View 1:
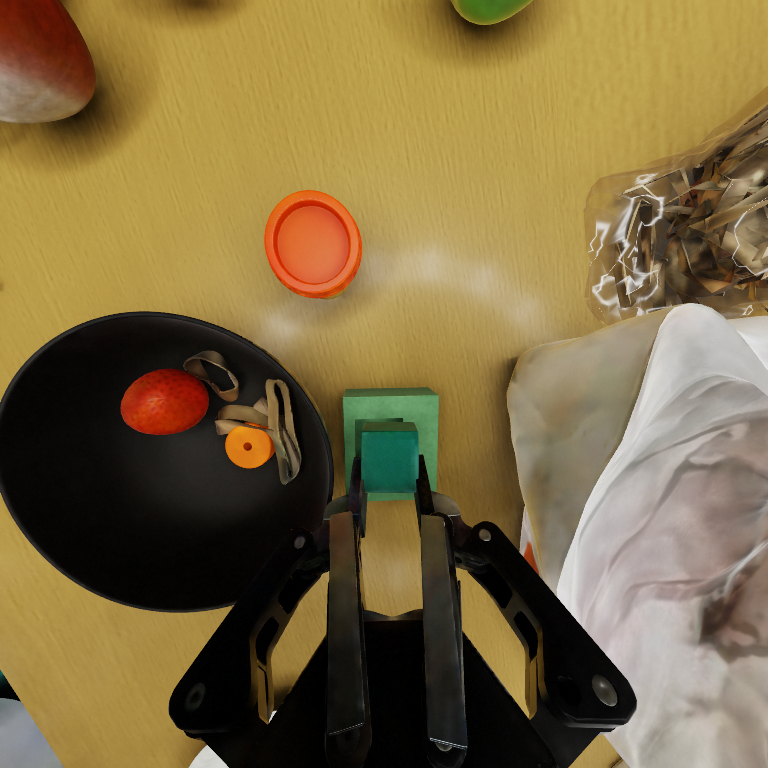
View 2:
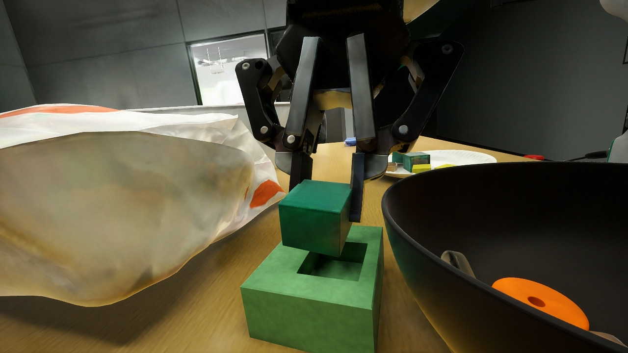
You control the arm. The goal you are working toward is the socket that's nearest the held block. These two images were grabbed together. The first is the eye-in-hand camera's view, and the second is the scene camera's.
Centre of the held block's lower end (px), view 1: x=390, y=448
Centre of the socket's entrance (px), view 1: x=379, y=444
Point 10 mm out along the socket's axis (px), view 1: x=380, y=449
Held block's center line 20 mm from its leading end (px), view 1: x=389, y=459
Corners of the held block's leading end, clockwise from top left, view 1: x=365, y=421, x=414, y=421, x=414, y=475, x=366, y=474
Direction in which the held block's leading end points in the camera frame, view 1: [0.05, -0.07, 1.00]
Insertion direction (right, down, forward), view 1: [-0.06, -0.16, 0.98]
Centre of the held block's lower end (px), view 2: x=320, y=232
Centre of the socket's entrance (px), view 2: x=334, y=257
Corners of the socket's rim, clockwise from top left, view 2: x=317, y=239, x=367, y=243, x=359, y=281, x=295, y=273
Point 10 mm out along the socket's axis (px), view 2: x=333, y=241
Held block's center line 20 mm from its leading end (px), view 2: x=319, y=200
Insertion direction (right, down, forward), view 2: [0.10, 0.97, 0.23]
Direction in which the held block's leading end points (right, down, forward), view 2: [0.02, 0.94, 0.35]
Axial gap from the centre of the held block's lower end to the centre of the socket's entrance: 17.0 mm
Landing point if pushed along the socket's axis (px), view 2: x=322, y=259
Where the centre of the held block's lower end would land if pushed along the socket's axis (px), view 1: x=388, y=438
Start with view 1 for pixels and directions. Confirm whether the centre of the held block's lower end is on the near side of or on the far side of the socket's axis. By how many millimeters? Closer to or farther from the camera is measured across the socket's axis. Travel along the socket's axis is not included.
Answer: Near side, 2.8 mm
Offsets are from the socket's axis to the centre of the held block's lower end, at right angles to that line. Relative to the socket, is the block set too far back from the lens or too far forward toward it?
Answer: Too far forward toward the lens, 2.8 mm.
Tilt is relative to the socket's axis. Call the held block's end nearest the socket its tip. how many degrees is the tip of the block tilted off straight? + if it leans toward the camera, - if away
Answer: -6.4°
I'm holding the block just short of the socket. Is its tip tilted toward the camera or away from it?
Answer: Away from the camera.
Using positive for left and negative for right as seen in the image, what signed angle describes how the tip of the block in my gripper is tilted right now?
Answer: -5.6°
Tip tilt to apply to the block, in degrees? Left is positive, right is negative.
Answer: +5.6°
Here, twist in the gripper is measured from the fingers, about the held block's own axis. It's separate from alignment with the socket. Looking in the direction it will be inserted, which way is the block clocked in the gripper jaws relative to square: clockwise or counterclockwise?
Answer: Clockwise
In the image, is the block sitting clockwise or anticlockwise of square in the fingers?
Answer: clockwise
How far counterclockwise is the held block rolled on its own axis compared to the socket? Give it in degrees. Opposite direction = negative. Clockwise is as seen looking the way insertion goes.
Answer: -0.3
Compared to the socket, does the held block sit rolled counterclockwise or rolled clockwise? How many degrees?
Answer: Clockwise, 0.3 deg
